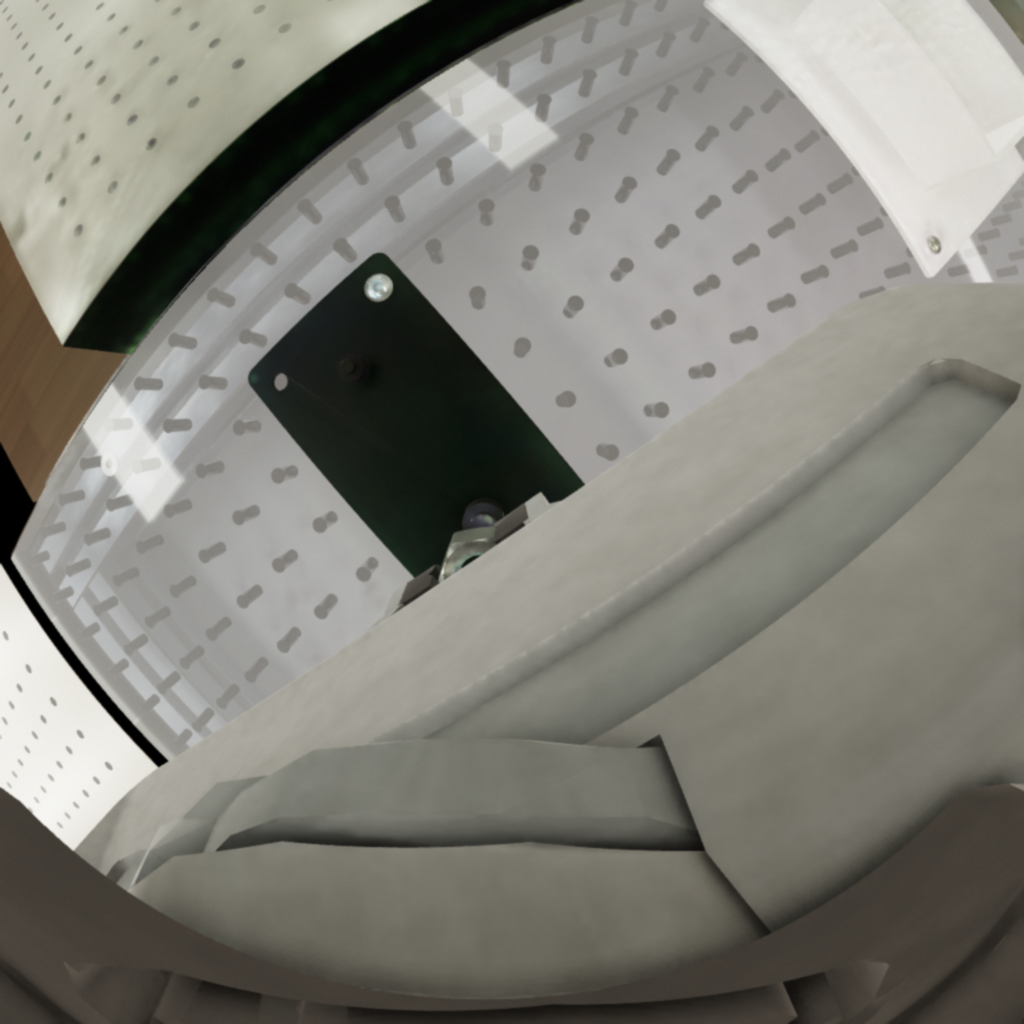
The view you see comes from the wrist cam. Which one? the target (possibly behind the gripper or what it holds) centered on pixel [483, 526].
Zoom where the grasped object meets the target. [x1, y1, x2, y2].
[390, 470, 530, 610]
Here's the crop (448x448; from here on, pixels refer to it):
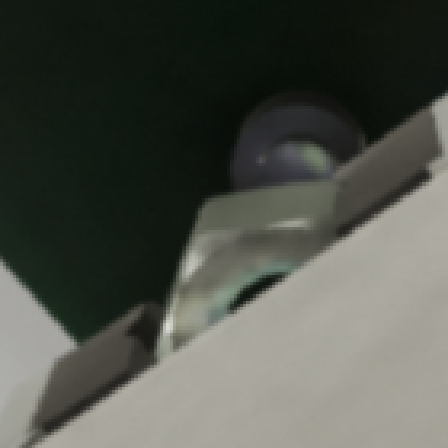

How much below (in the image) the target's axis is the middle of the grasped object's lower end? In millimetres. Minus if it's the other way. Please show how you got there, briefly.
Leading end at [290, 292], target at [298, 181]
Gap along the axis ≈ 33.3 mm
Pushed straight on, it lands at [298, 203]
Its miss has a component of 22.0 px down in the image
Scale that way ≈ 9.51 px/mm
Offset = 22.0 / 9.51 = 2.3 mm
So: 2.3

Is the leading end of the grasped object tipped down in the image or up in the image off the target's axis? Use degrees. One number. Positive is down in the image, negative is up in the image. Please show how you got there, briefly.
Leading end at [290, 292]
10 mm back along its center line: [288, 338]
If it were straight, that would be at [287, 328]
The difference has a component of 10.7 px down in the image
At about 12.33 px/mm, that's 10.7 / 12.33 = 0.9 mm
Its back end leans asin(0.9 / 10) = 5° that way, so its leading end points up in the image
So: -5
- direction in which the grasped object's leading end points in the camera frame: [-0.04, -0.27, 0.96]
